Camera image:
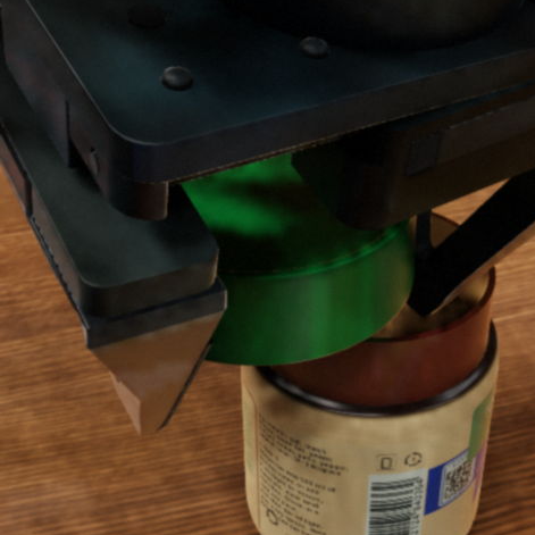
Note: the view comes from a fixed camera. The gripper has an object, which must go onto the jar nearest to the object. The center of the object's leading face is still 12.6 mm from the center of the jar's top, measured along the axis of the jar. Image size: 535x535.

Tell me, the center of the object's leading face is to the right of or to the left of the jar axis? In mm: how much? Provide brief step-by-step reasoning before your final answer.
Leading end at (263, 267), jar at (374, 264)
Gap along the axis ≈ 12.6 mm
Pushed straight on, it lands at (264, 312)
Its miss has a component of 108.2 px left
Scale that way ≈ 4.27 px/mm
Offset = 108.2 / 4.27 = 25.3 mm
=> left, 25.3 mm
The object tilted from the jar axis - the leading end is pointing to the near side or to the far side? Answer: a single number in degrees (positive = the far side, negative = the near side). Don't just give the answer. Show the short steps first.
If it were straight, the object would be seen about 55° from end-on
It's seen about 55° from end-on
Its top leans 55 - 55 = 0°
=> 0
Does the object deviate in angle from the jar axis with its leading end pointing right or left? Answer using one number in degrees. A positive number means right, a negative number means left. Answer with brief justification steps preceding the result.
Leading end at (263, 267)
20 mm back along its center line: (261, 189)
If it were straight, that would be at (262, 189)
The difference has a component of 1.3 px left
At about 4.83 px/mm, that's 1.3 / 4.83 = 0.3 mm
Its top leans asin(0.3 / 20) = 1° that way, so its leading end points right
=> +1
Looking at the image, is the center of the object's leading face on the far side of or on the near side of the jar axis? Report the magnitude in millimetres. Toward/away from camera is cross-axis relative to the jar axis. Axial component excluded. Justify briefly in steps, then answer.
Leading end at (263, 267), jar at (374, 264)
Gap along the axis ≈ 12.6 mm
Pushed straight on, it lands at (264, 312)
Its miss has a component of 50.3 px to the near side
Scale that way ≈ 2.54 px/mm
Offset = 50.3 / 2.54 = 19.8 mm
=> near side, 19.8 mm
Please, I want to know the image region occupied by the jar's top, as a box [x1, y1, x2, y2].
[253, 201, 496, 341]
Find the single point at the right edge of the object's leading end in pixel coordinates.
(413, 269)
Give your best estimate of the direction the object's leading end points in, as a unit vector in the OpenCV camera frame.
[-0.03, 0.81, 0.58]
